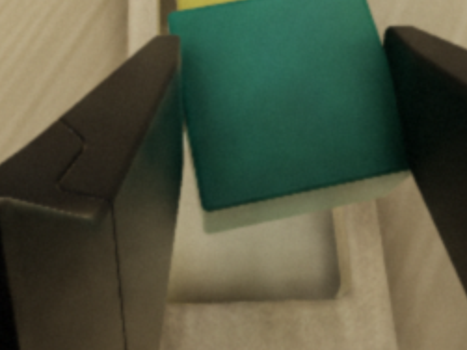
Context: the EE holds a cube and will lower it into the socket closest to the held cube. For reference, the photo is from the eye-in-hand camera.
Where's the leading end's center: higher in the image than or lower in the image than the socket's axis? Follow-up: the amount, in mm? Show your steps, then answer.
Leading end at [275, 127], socket at [249, 197]
Gap along the axis ≈ 25.4 mm
Pushed straight in, it lands at [262, 158]
Its miss has a component of 39.5 px up in the image
Scale that way ≈ 4.81 px/mm
Offset = 39.5 / 4.81 = 8.2 mm
Answer: higher, 8.2 mm
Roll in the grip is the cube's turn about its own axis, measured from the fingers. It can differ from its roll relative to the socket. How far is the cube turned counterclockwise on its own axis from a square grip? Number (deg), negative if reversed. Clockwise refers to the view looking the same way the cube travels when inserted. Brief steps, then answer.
Across its leading end, its midline runs from [186, 144] to [360, 109]
Square in the fingers, that would run from [185, 130] to [364, 123]
So it's rolled about 9° counterclockwise
Answer: 9
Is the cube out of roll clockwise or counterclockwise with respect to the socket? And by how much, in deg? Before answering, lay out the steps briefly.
Across its leading end, its midline runs from [186, 144] to [360, 109]
Matched to the socket, that would run from [185, 129] to [364, 124]
So it's rolled about 9° counterclockwise
Answer: counterclockwise, 9°
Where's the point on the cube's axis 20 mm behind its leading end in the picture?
[285, 92]
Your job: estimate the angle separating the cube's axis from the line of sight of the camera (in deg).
16°
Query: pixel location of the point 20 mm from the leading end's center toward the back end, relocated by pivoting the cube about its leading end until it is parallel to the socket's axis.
[288, 93]
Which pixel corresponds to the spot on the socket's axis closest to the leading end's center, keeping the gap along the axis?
[259, 172]
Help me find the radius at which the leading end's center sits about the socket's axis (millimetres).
8.8 mm
